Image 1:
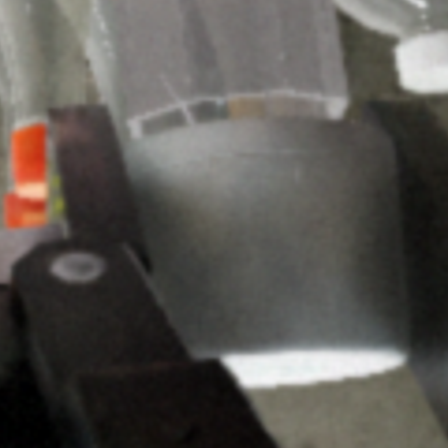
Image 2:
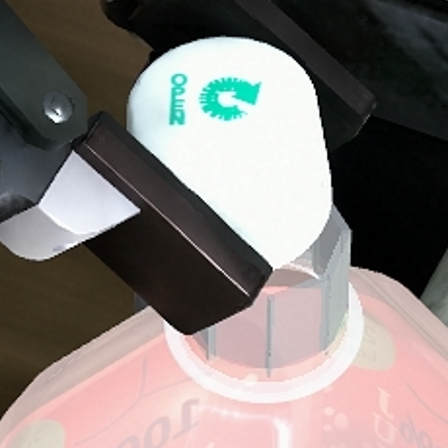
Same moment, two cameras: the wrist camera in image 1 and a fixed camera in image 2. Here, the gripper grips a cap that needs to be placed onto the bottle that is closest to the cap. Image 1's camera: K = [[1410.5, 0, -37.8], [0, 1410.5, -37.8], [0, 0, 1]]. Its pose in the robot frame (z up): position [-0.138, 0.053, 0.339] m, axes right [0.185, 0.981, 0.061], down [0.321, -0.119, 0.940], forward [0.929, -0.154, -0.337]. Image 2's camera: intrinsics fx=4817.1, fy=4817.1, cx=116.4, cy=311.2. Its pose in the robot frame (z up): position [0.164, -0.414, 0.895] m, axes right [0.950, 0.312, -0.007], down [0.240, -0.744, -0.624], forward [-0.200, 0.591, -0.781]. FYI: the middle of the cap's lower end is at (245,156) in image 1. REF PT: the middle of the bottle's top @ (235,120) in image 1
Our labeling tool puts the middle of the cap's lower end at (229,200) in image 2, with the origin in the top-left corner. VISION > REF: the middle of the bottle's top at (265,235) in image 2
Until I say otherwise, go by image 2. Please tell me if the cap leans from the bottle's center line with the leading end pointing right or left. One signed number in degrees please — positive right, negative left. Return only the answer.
4
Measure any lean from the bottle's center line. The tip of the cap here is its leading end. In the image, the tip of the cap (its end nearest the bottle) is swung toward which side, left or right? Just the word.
right
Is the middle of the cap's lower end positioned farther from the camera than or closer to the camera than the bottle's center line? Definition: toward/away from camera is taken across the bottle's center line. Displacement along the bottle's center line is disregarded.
farther
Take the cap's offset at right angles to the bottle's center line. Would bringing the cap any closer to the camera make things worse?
No
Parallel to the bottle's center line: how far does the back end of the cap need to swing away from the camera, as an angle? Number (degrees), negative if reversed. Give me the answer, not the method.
0
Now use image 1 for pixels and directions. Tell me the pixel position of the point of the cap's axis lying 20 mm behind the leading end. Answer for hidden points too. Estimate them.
(266,337)
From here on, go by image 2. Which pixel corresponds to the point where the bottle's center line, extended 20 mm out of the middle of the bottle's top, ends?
(268,153)
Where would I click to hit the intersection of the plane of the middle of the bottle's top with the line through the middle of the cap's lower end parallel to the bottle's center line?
(229,223)
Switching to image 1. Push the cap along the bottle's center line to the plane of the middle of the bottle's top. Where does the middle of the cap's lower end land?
(239,108)
